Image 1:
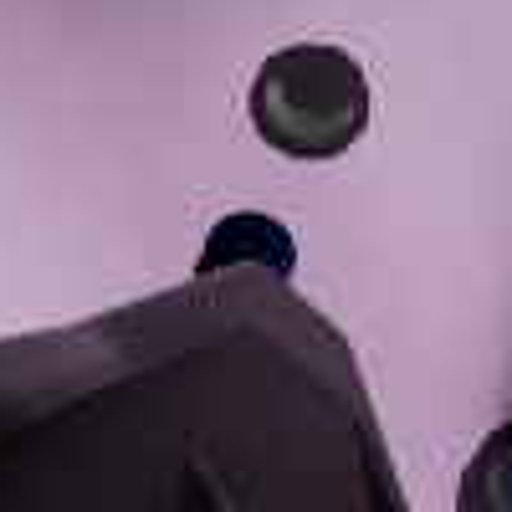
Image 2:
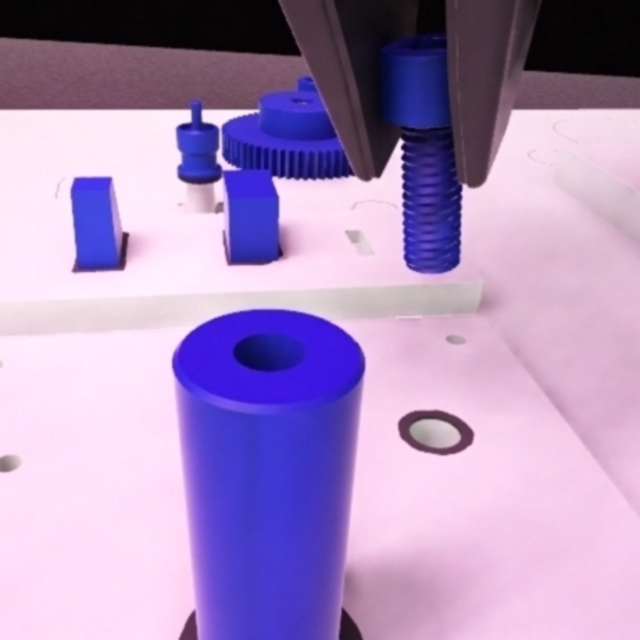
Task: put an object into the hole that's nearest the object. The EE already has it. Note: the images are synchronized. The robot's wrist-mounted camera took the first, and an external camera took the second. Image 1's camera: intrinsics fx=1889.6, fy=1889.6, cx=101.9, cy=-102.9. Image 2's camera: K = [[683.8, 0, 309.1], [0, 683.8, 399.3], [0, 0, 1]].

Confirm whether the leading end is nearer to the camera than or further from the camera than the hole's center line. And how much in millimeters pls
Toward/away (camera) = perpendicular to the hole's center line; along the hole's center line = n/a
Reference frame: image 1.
further, 4.9 mm

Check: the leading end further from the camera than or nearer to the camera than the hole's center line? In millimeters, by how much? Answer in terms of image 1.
further, 4.9 mm

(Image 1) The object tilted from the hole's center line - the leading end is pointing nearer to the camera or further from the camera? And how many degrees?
nearer, 8°

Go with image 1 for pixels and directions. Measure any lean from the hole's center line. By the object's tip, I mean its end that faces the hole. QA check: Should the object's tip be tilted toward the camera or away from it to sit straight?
The tip should be tilted 8° away from the camera.
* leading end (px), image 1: (251, 250)
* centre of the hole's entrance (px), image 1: (309, 102)
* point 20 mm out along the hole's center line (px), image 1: (287, 163)
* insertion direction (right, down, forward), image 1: [0.21, -0.17, 0.96]
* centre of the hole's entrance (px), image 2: (435, 431)
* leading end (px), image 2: (431, 261)
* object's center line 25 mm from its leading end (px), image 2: (432, 69)
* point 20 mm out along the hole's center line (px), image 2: (454, 326)
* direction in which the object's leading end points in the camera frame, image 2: [0.10, 0.79, 0.60]
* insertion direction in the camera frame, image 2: [-0.04, 0.81, 0.58]
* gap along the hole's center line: 30.6 mm
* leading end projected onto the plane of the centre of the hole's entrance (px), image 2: (406, 431)
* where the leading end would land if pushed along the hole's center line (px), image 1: (290, 144)

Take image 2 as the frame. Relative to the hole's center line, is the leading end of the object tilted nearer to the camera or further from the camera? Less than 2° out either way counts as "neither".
further

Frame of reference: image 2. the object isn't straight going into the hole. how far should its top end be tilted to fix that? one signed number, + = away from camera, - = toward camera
+4°
